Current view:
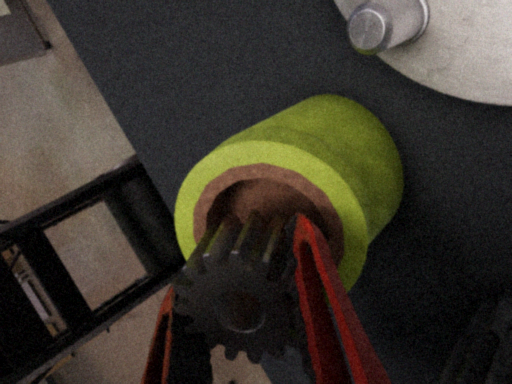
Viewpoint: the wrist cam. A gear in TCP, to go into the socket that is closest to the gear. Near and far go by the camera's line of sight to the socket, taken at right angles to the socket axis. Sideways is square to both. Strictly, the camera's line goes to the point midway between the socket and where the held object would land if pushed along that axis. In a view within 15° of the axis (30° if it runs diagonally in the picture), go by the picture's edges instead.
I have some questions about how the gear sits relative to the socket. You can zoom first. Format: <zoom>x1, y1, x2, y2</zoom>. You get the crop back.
<zoom>150, 130, 390, 370</zoom>
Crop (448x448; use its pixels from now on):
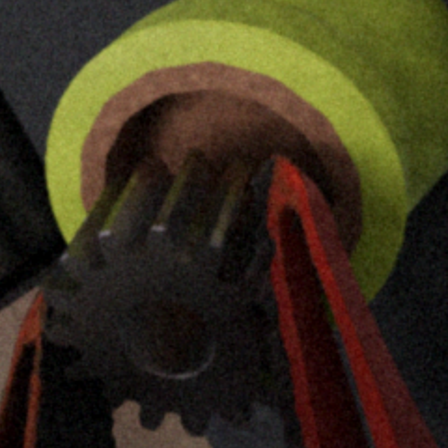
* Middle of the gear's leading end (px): [200, 247]
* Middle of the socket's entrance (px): [214, 200]
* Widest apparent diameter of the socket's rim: 237 px
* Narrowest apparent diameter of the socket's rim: 202 px
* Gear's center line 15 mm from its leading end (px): [181, 298]
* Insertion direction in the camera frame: [0.27, -0.38, 0.89]
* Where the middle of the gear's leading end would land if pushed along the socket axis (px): [202, 243]

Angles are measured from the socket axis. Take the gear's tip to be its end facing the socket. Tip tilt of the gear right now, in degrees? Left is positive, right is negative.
+3.9°

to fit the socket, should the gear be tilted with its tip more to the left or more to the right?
right

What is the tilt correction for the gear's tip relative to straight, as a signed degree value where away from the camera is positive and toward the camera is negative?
+1.7°

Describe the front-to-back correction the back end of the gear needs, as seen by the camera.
Leaning toward the camera

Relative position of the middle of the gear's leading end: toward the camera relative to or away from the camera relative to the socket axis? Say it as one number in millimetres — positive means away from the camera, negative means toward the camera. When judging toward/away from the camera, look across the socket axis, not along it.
10

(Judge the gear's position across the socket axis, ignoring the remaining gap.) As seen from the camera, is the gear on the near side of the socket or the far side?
far
